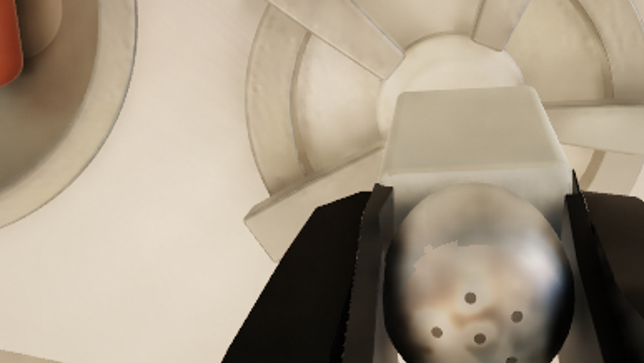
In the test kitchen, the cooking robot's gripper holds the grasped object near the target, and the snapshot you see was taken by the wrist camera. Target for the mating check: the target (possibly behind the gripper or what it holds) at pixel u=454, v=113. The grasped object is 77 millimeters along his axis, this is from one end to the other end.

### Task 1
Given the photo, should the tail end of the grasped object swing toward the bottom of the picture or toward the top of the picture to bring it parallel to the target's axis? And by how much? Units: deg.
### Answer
Up, 2°
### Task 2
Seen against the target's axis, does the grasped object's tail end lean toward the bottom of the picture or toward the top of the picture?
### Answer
Down
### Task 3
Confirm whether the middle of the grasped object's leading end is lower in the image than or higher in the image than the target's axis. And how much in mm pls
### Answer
Lower, 3.1 mm
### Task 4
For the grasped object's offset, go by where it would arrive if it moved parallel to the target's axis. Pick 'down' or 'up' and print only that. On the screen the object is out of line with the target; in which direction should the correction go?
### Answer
up
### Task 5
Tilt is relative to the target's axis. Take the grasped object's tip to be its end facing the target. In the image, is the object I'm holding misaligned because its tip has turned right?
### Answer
Yes
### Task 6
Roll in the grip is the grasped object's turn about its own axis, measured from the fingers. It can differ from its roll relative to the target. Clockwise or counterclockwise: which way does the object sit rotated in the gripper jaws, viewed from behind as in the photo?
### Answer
Counterclockwise
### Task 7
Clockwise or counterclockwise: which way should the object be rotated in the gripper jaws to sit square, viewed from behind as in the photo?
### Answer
Clockwise
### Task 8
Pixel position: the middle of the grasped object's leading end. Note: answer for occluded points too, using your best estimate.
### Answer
(468, 155)
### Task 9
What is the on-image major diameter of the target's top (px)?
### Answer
115 px
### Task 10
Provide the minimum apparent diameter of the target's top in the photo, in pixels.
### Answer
111 px
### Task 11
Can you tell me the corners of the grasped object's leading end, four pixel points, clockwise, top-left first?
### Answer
(396, 91), (536, 84), (538, 216), (405, 222)
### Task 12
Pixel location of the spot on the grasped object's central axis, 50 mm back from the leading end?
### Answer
(476, 243)
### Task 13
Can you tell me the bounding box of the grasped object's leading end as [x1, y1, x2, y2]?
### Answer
[396, 84, 538, 222]
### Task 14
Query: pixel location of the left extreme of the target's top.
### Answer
(396, 114)
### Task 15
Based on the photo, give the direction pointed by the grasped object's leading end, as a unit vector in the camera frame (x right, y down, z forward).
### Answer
[0.02, -0.22, 0.97]
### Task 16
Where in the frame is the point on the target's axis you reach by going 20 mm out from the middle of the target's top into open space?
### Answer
(459, 127)
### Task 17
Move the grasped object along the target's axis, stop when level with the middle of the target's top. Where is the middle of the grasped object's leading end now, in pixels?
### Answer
(457, 123)
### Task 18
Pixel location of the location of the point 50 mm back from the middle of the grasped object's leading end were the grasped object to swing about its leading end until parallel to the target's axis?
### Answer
(496, 235)
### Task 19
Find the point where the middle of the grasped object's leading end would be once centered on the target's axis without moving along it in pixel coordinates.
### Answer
(464, 143)
